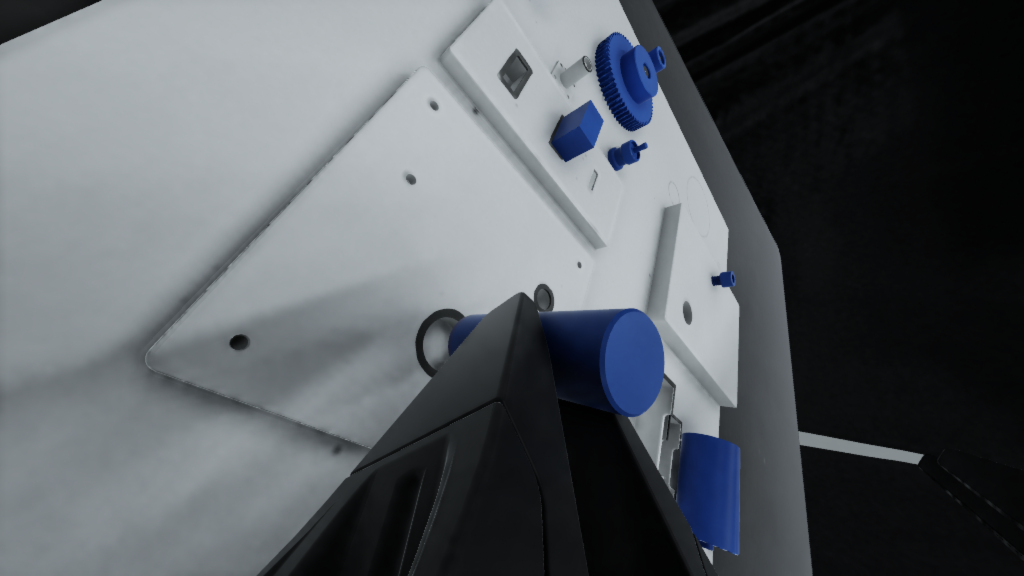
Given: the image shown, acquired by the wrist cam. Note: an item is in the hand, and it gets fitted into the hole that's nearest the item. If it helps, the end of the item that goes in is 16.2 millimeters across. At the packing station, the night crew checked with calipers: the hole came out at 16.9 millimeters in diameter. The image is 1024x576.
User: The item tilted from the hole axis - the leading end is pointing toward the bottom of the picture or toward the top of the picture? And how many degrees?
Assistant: up, 3.2°
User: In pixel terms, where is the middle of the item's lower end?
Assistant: [474, 344]
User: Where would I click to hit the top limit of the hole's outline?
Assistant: [448, 317]
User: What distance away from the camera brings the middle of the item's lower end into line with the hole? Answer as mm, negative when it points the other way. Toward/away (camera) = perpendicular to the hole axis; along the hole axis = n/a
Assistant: +1.8
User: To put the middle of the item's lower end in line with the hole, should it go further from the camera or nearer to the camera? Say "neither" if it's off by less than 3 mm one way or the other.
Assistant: neither
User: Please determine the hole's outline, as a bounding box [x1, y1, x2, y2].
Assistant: [423, 317, 470, 372]
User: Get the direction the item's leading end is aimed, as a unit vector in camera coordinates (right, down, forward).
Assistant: [-0.59, 0.09, 0.81]
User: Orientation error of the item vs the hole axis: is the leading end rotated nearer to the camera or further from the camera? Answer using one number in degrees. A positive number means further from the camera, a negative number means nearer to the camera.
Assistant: +6.6
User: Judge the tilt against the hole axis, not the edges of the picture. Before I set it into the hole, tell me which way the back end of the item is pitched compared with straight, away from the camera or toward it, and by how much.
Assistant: Toward the camera by 6.6°
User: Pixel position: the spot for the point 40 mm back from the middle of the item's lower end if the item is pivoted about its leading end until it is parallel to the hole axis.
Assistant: [603, 343]
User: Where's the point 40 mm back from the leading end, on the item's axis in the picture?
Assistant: [588, 356]
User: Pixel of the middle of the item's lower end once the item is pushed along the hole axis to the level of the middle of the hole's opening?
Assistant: [442, 344]
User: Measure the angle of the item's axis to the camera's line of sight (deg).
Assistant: 29.5°
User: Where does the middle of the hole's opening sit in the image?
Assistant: [447, 344]
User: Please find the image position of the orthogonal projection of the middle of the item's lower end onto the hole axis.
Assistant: [480, 344]
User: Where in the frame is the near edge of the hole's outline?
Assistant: [422, 344]
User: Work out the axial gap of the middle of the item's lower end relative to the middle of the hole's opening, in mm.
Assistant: 16.8 mm
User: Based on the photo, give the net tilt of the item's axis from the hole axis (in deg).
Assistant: 7.3°
